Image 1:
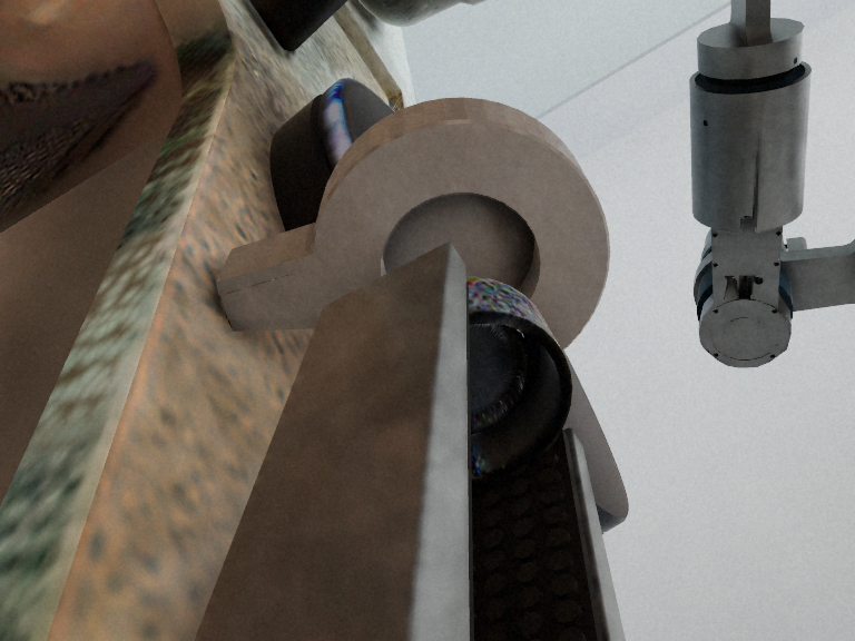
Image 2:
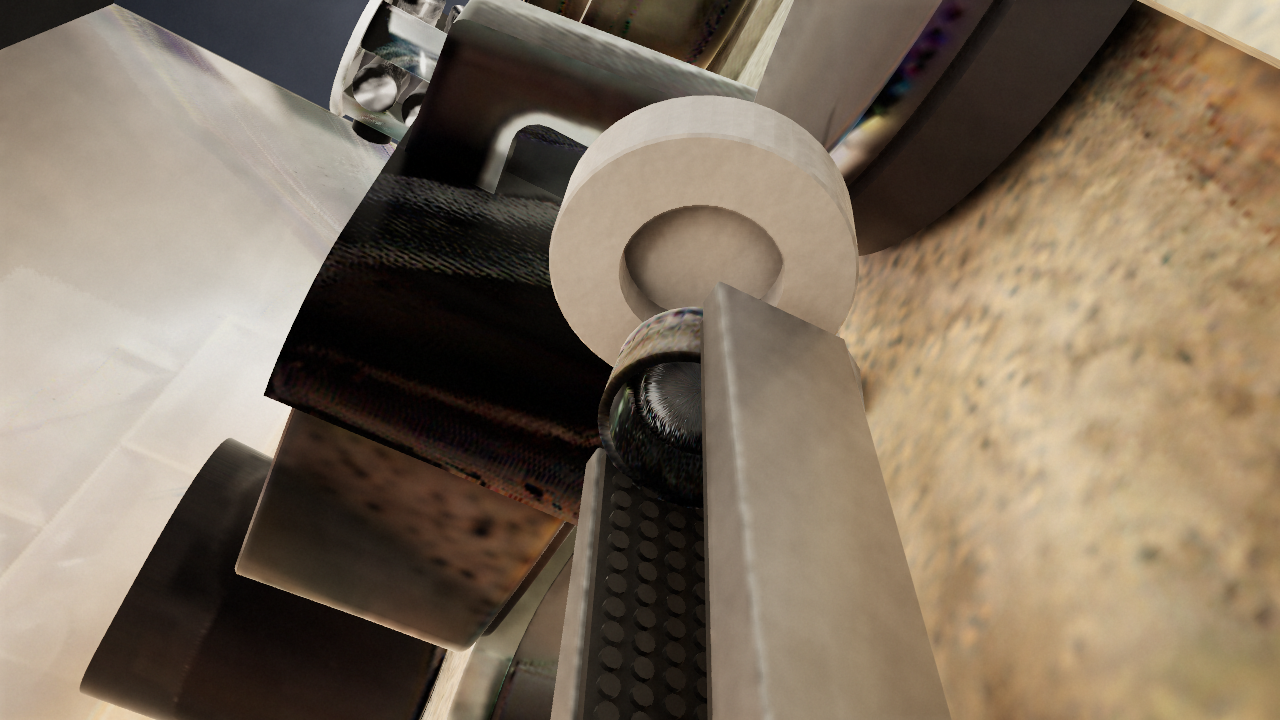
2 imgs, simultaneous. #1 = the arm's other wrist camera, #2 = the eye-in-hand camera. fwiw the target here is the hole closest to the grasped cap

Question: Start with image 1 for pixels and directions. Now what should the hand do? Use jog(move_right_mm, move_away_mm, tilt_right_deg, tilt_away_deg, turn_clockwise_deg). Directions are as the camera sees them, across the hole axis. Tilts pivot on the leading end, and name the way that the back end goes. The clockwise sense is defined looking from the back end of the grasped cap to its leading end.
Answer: jog(1.7, -1.5, -7, 3, 0)
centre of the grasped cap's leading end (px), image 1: (460,359)
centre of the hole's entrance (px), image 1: (460,269)
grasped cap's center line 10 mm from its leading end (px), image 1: (472,391)
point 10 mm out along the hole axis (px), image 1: (463,293)
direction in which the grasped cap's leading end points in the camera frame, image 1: [-0.13, -0.43, 0.89]
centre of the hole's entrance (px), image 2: (701,278)
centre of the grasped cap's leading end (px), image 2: (705,381)
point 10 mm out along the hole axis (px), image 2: (698,309)
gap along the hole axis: 29 mm
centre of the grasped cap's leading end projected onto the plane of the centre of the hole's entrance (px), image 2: (713,280)
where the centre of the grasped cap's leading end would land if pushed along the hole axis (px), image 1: (452,277)
